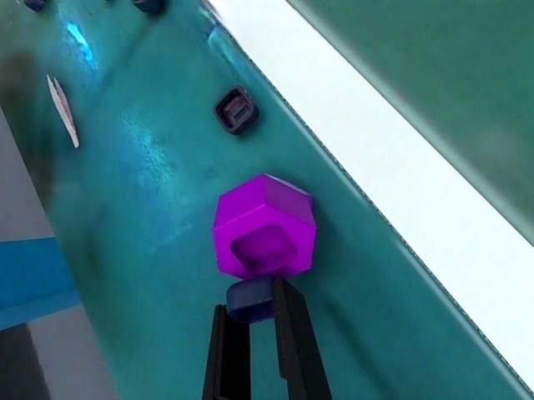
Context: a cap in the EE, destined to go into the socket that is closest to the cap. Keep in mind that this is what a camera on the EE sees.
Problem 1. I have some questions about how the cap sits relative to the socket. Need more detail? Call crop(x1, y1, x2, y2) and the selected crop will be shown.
crop(170, 160, 350, 340)
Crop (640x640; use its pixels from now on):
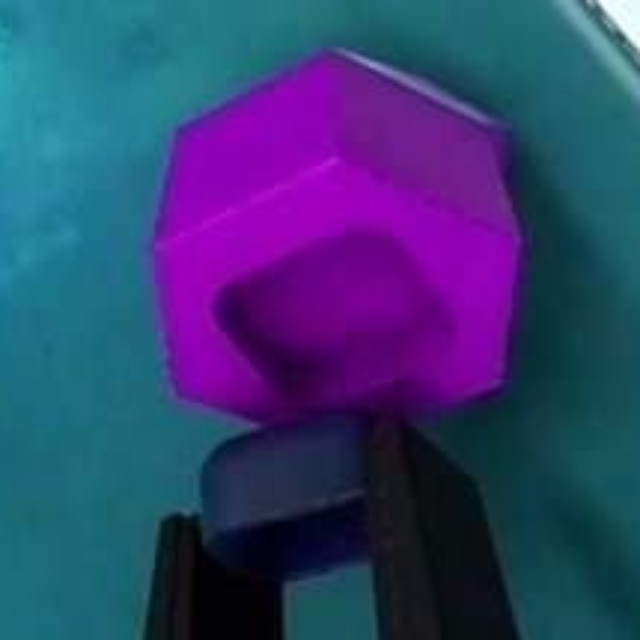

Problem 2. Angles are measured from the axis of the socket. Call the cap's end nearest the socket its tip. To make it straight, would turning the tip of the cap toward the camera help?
No

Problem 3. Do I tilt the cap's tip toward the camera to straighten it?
No.

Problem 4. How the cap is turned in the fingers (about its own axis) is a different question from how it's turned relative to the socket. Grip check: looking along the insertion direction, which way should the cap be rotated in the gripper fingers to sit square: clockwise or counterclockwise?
Counterclockwise

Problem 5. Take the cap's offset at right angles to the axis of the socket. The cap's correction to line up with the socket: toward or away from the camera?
Toward

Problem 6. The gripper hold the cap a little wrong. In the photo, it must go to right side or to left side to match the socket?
Right side

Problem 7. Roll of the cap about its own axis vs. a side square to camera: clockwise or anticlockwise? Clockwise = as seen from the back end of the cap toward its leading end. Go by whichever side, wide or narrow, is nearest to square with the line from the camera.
Anticlockwise

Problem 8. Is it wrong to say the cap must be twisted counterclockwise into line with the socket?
No

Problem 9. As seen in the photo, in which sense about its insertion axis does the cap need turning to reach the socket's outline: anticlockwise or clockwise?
anticlockwise

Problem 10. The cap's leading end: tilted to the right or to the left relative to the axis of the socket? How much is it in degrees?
Left, 8°

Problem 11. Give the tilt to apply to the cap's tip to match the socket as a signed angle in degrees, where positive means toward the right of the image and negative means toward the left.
+8°

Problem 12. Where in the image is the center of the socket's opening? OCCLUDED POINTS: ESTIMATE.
(337, 323)

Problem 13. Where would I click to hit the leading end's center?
(307, 444)

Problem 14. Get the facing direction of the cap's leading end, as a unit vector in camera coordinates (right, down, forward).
[-0.18, -0.73, 0.66]

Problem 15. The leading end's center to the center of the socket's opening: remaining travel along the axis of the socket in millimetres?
6 mm

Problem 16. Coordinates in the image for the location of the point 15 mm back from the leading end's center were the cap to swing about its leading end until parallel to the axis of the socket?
(307, 529)

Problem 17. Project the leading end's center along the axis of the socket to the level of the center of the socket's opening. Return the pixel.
(306, 416)
